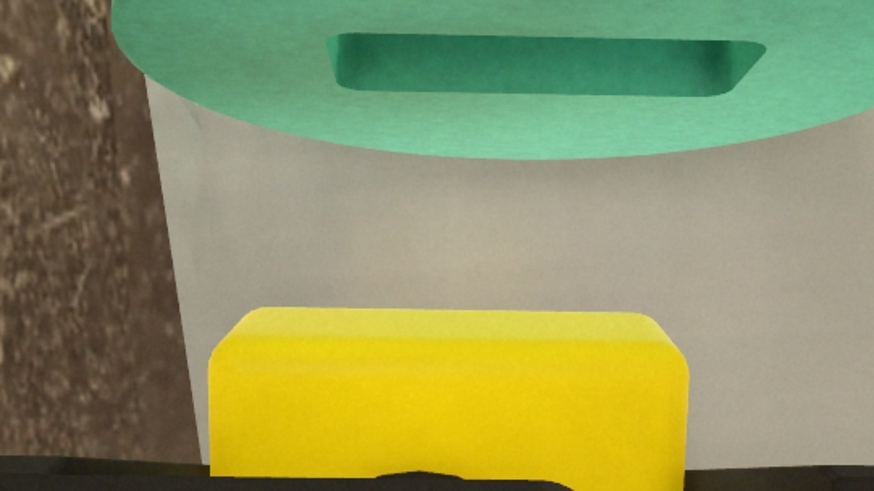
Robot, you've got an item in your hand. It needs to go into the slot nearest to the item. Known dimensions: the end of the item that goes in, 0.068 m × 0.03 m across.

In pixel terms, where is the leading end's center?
(450, 322)
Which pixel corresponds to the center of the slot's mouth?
(541, 67)
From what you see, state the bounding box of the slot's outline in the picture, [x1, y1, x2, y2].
[322, 32, 775, 97]
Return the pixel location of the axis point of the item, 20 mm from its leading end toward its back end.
(448, 451)
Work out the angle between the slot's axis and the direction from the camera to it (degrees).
73°
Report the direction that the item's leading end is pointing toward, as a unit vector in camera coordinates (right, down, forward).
[0.02, -0.99, -0.17]
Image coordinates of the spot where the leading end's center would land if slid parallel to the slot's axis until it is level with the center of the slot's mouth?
(453, 42)
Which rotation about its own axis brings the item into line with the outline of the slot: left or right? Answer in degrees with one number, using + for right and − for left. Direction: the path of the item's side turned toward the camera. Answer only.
1
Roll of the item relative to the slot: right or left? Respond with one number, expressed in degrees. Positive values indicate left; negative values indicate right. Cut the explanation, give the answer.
1
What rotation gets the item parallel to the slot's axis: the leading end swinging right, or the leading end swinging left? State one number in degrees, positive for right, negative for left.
-1
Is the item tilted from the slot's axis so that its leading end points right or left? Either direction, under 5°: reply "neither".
neither
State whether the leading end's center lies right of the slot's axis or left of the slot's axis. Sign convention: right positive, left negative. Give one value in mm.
-14.0
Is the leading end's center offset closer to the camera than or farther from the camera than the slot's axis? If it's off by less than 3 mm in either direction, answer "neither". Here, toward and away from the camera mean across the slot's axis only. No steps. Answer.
Closer
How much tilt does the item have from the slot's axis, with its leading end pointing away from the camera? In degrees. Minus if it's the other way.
-17
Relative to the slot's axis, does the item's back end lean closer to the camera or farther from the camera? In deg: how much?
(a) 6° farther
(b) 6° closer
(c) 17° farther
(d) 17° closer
c
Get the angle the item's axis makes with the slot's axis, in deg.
17°
